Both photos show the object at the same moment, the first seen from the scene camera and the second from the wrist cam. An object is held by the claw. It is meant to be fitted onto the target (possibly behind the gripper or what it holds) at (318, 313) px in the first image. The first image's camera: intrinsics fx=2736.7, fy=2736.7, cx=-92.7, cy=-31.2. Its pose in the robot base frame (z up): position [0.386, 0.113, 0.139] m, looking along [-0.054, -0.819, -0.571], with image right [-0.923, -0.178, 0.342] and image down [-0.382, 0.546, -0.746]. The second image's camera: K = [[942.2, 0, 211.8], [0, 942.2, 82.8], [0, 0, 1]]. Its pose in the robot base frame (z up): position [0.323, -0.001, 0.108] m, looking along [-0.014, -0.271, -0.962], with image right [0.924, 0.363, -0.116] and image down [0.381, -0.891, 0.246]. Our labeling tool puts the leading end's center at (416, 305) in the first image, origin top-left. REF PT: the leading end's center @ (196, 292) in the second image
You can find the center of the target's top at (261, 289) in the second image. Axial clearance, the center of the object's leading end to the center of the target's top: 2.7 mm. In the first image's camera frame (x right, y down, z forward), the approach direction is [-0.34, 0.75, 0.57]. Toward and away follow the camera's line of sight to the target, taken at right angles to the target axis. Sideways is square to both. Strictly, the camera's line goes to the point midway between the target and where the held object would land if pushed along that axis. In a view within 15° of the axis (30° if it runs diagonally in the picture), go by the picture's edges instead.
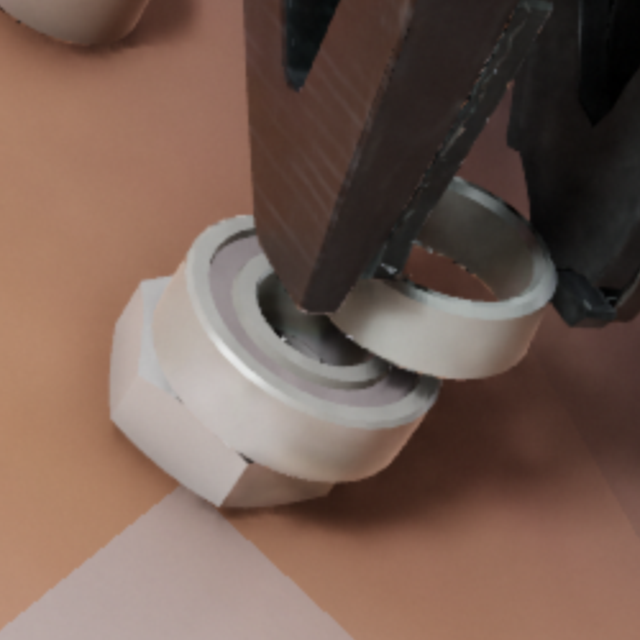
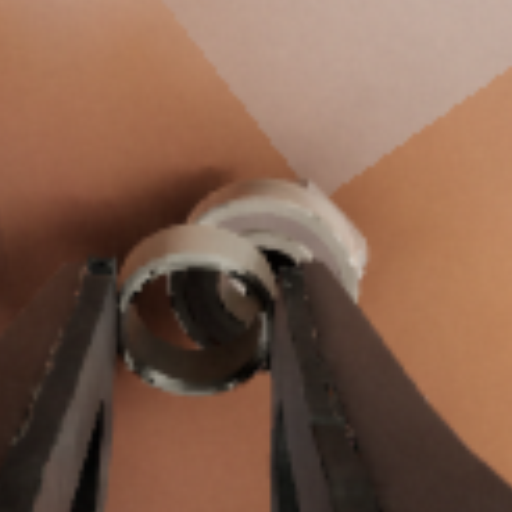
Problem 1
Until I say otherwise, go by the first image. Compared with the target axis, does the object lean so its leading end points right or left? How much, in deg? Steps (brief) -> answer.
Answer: Leading end at (416, 305)
10 mm back along its center line: (460, 203)
If it were straight, that would be at (476, 214)
The difference has a component of 19.4 px left
At about 13.82 px/mm, that's 19.4 / 13.82 = 1.4 mm
Its rear end leans asin(1.4 / 10) = 8° that way, so its leading end points right
Final answer: Right, 8°
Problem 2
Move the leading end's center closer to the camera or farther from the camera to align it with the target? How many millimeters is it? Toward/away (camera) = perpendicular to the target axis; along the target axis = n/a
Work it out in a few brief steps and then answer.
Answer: The first image: leading end at (416, 305), target at (318, 313)
The second image: leading end at (196, 292), target at (261, 289)
Let g be the gap along the axis, d the offset away from the first image's camera, and s the offset to the right in the first image
s ≈ 5.8 mm
In the first image it looks 4.5 mm out along the axis: 0.8 g + 0.6 d - 0.01 s = 4.5
In the second image it looks -7.0 mm across the axis (right is positive): -0.54 d - 0.84 s = -7.0
Solving: g = 2.7 mm, d = 3.9 mm
Final answer: Closer, 3.9 mm
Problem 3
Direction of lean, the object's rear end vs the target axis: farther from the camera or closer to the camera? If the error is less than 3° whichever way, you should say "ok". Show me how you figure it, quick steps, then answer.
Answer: Leading end at (416, 305)
10 mm back along its center line: (460, 203)
If it were straight, that would be at (476, 214)
The difference has a component of 1.3 px farther from the camera
At about 7.47 px/mm, that's 1.3 / 7.47 = 0.2 mm
Its rear end leans asin(0.2 / 10) = 1° that way, so its leading end points closer to the camera
Final answer: ok
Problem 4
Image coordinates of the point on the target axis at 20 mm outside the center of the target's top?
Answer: (437, 125)
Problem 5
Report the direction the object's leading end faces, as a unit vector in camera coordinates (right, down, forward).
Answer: [-0.23, 0.82, 0.52]
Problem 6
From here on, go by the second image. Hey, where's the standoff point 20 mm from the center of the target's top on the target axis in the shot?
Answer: (247, 389)
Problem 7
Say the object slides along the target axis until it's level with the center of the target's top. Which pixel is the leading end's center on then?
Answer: (199, 281)
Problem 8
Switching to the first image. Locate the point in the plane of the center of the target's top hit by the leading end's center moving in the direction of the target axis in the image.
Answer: (400, 329)
